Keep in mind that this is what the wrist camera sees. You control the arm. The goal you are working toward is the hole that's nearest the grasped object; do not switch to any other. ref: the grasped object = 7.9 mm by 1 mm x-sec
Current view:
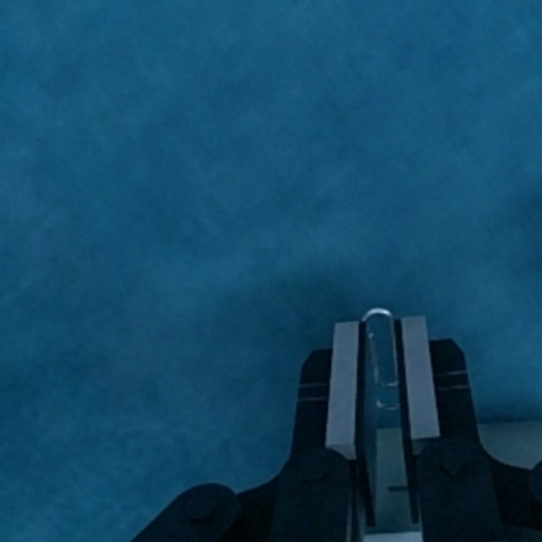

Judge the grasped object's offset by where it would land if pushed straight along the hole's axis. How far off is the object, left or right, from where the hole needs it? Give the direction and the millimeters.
3.4 mm left

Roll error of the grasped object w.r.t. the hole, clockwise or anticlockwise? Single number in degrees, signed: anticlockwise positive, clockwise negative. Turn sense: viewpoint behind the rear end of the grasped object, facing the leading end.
-3

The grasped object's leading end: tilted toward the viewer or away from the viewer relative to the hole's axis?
Away

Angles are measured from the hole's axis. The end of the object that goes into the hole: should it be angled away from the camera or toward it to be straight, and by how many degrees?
Toward the camera, 13°
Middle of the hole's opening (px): [407, 488]
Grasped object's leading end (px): [391, 408]
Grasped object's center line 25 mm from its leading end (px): [380, 321]
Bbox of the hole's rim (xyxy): [387, 484, 426, 491]
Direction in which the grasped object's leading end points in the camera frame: [0.10, 0.85, 0.51]
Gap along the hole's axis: 21.2 mm
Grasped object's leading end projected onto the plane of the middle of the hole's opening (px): [392, 488]
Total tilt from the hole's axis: 14°
